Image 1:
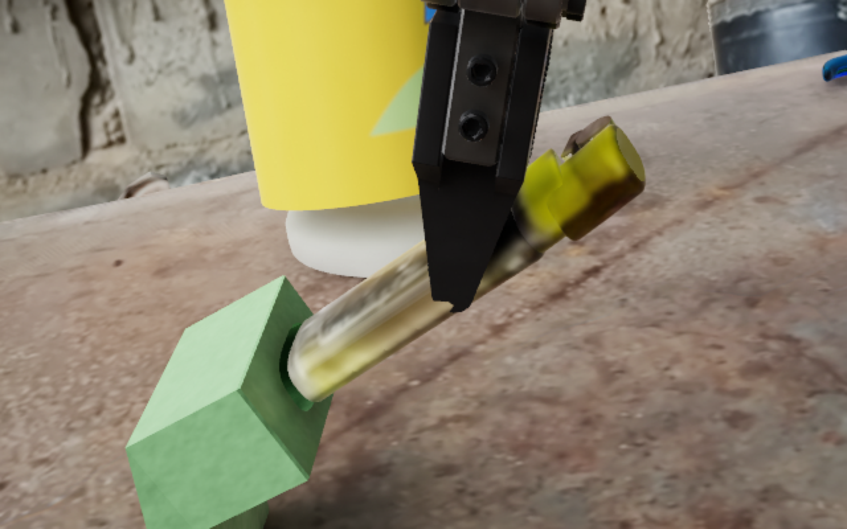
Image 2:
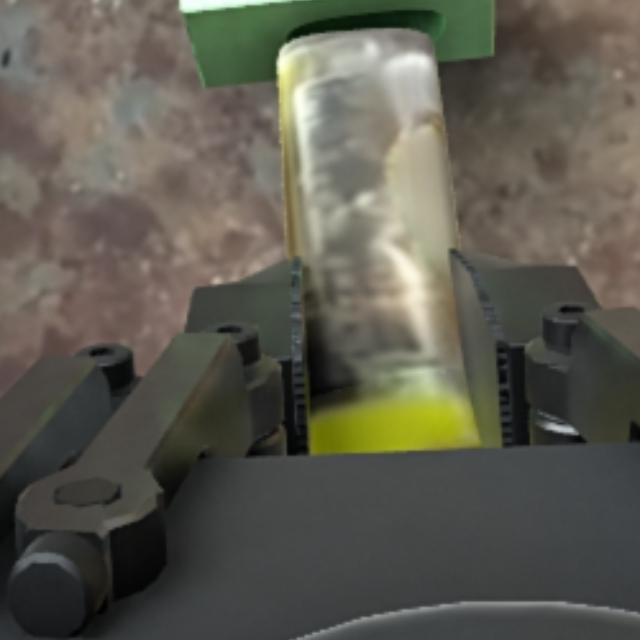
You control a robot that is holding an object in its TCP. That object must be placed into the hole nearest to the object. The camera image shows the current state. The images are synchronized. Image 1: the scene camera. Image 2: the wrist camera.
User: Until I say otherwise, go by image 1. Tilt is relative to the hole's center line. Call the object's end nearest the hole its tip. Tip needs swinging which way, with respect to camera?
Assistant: Toward the camera.
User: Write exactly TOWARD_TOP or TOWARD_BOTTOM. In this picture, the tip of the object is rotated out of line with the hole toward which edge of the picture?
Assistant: TOWARD_BOTTOM
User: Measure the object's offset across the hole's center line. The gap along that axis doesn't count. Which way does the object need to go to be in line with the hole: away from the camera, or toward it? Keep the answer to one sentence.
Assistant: It needs to go away from the camera.
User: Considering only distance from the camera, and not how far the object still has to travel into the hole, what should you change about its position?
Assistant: Move it farther from the camera
